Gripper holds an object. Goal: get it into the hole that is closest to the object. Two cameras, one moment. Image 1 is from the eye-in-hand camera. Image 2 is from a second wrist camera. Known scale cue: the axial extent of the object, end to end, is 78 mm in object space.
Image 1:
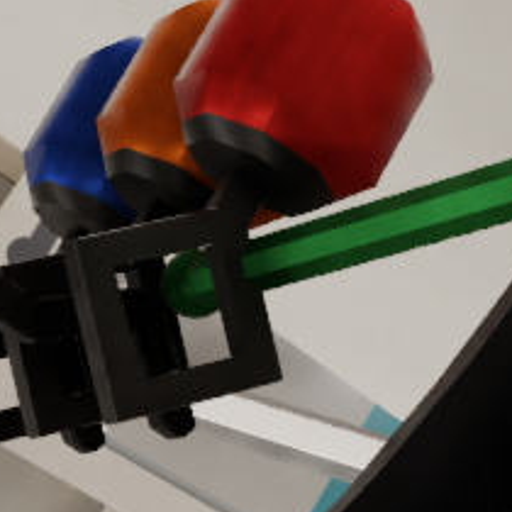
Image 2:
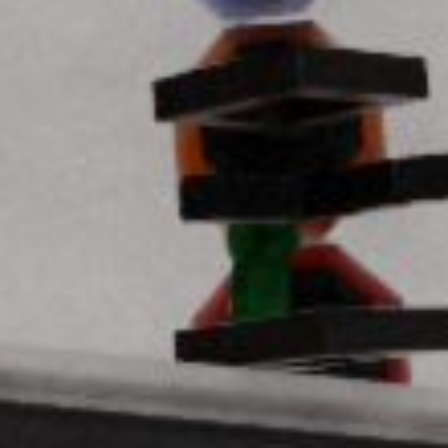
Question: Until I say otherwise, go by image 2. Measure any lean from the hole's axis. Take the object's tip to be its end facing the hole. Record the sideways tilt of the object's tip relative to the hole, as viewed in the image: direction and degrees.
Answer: Right, 9°

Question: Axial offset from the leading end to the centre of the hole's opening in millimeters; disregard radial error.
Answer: 5.5 mm

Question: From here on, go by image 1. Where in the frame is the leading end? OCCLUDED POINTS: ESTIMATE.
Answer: [176, 289]

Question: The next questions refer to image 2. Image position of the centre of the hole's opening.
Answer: [292, 110]

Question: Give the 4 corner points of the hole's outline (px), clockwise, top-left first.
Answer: [205, 117], [297, 95], [379, 103], [287, 123]

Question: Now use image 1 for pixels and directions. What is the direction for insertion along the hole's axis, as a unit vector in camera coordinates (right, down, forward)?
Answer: [-0.47, 0.14, 0.87]

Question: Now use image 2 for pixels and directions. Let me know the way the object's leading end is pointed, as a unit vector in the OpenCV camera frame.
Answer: [0.07, -1.00, 0.00]

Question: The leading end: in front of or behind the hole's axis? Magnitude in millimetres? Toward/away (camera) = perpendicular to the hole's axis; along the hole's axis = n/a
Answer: 4.6 mm behind

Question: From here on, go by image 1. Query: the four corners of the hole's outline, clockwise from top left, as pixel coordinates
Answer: [38, 290], [136, 268], [160, 373], [62, 396]

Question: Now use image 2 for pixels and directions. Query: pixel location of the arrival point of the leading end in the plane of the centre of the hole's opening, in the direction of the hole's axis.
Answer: [258, 123]

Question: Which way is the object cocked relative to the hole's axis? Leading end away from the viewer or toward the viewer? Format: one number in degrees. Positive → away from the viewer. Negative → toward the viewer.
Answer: -10

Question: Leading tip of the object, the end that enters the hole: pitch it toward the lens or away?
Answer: Away

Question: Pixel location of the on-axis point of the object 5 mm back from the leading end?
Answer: [260, 270]

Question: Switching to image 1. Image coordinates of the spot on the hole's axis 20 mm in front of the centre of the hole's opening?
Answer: [194, 306]

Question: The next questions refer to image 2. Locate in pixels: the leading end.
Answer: [265, 199]

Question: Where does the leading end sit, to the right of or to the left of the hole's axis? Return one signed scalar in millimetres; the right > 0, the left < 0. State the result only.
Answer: -2.4

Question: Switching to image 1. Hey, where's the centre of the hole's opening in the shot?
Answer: [99, 332]

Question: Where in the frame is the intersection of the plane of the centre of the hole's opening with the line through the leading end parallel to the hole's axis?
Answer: [151, 296]
